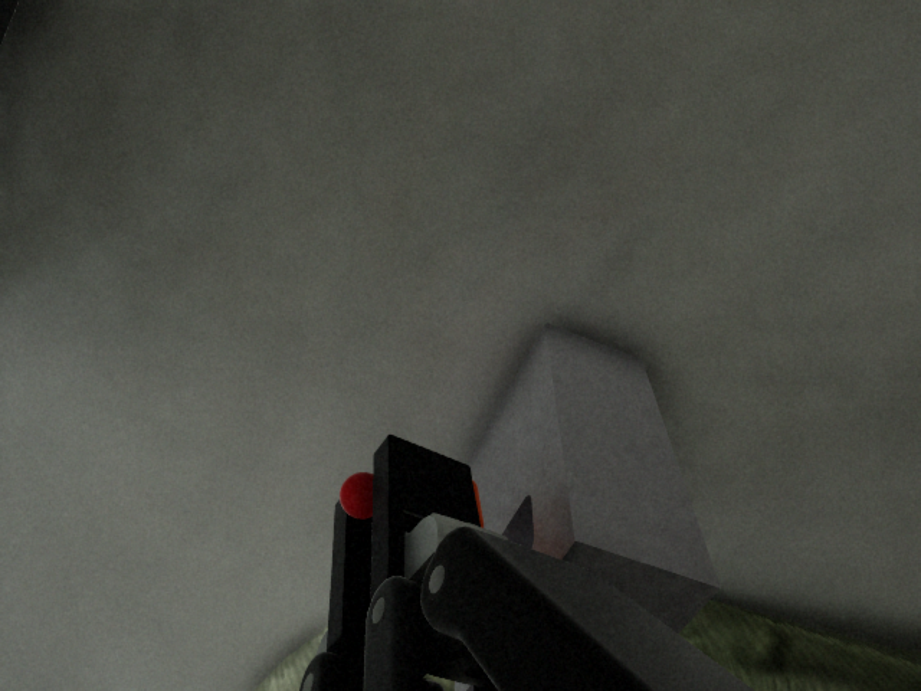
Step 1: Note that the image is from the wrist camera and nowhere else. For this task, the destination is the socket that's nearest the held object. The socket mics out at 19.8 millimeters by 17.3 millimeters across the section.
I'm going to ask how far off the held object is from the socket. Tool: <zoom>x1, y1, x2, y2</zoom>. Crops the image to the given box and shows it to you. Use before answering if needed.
<zoom>300, 361, 630, 691</zoom>
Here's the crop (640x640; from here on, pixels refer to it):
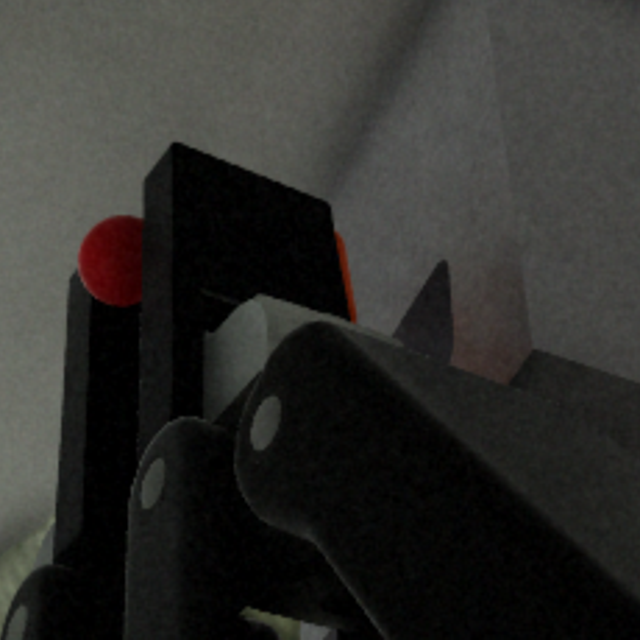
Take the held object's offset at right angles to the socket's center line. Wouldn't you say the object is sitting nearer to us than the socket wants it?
No
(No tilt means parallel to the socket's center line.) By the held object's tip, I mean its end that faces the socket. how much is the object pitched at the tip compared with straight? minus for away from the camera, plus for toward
-14°
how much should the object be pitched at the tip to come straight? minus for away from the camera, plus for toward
+14°
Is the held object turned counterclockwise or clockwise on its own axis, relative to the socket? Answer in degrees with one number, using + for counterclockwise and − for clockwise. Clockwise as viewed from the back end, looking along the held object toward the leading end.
0
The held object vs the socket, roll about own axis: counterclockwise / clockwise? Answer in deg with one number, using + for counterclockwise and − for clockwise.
0
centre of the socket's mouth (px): (414, 356)
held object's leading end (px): (317, 324)
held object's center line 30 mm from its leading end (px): (90, 248)
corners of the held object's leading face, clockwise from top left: (350, 229), (368, 331), (282, 423), (271, 319)
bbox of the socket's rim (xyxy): [380, 248, 455, 467]
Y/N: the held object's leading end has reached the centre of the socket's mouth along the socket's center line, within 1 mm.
no
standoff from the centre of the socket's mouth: 11.7 mm
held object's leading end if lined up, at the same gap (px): (323, 326)
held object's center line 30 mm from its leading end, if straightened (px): (76, 247)
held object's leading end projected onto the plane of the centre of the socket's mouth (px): (406, 353)
